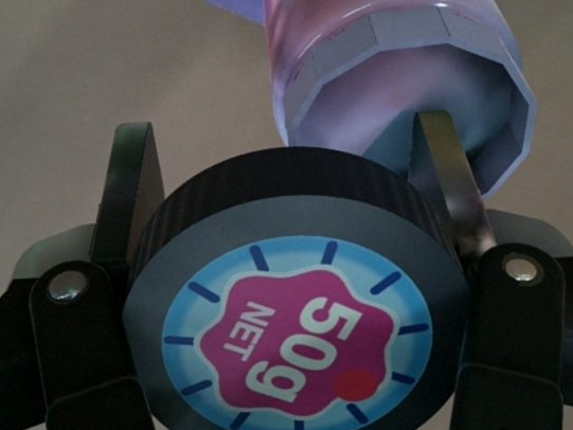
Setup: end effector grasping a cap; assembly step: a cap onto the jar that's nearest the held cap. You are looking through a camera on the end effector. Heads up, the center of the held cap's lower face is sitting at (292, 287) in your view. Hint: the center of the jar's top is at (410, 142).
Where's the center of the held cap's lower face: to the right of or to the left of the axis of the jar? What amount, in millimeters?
left, 24.4 mm
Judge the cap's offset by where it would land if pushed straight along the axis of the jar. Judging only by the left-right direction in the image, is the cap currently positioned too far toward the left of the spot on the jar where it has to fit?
Yes
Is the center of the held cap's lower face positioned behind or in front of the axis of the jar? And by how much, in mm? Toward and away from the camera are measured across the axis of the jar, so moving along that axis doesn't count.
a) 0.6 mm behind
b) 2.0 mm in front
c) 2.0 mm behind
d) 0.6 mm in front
c
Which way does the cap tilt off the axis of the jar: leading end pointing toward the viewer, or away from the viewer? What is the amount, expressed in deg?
away, 12.6°
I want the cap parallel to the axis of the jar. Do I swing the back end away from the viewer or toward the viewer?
away
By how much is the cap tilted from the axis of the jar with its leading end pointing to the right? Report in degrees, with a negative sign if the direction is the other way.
-1.1
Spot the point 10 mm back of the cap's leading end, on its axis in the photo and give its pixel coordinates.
(296, 329)
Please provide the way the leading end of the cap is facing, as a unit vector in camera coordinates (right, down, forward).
[-0.02, -0.46, 0.89]
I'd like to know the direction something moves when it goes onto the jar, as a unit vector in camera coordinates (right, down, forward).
[-0.05, -0.64, 0.76]
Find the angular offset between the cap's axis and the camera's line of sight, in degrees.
38.9°
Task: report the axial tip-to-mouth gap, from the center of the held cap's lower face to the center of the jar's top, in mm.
26.1 mm
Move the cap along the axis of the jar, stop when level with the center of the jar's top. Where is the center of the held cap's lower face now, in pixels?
(281, 175)
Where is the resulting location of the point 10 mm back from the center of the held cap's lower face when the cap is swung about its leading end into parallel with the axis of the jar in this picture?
(298, 339)
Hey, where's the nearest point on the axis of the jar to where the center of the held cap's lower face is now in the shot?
(443, 251)
